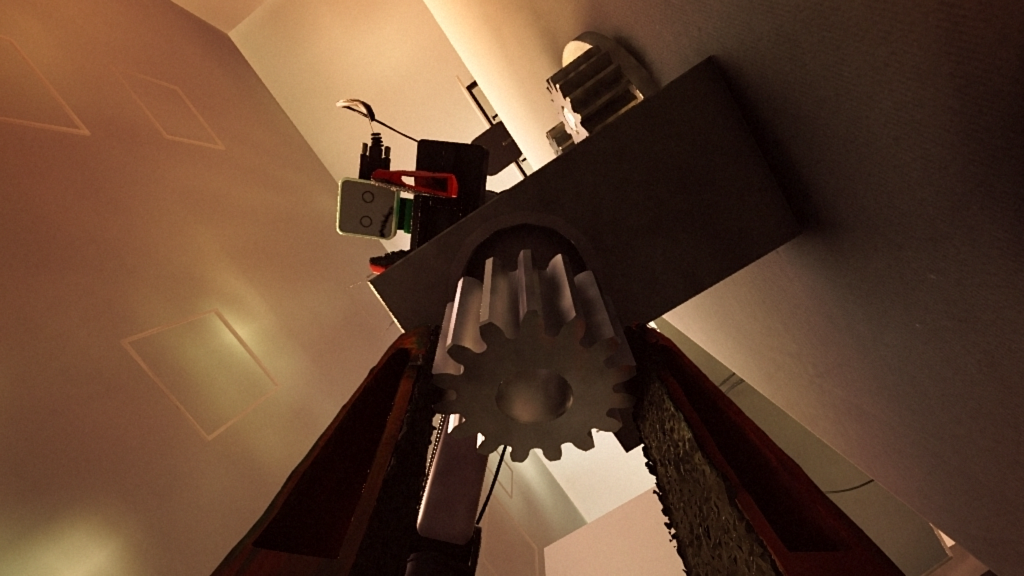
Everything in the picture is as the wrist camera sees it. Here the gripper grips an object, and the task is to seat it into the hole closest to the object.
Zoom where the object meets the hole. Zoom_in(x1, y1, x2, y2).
zoom_in(360, 160, 650, 450)
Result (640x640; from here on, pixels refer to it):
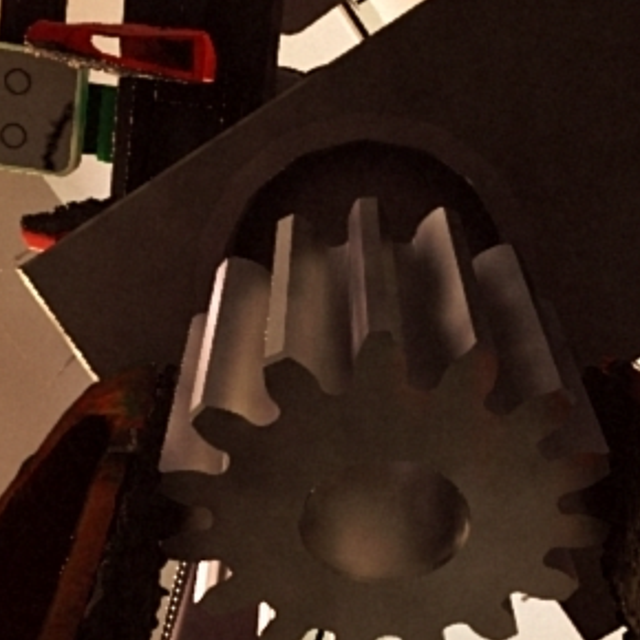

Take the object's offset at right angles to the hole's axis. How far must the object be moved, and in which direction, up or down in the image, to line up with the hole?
0.7 mm up

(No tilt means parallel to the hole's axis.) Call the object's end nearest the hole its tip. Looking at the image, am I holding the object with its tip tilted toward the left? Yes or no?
Yes

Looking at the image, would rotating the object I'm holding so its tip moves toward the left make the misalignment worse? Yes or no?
Yes

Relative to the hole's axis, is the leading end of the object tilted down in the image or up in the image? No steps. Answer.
up

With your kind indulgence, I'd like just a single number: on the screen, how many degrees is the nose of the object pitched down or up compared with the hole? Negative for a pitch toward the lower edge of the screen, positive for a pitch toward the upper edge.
+21°

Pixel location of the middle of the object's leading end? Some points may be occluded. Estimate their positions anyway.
[372, 361]

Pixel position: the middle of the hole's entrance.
[367, 288]

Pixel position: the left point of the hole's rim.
[220, 288]

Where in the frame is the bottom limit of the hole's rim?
[366, 429]

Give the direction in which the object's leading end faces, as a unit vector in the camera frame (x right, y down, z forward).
[-0.01, -0.52, 0.86]

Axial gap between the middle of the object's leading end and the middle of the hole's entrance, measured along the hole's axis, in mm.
Can't tell exactly when looking along the axis: probably 38 to 53 mm. A side view would settle it.

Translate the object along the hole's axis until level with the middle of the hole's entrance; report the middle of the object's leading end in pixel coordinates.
[369, 293]

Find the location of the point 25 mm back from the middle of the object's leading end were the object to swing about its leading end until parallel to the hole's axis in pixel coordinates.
[376, 437]
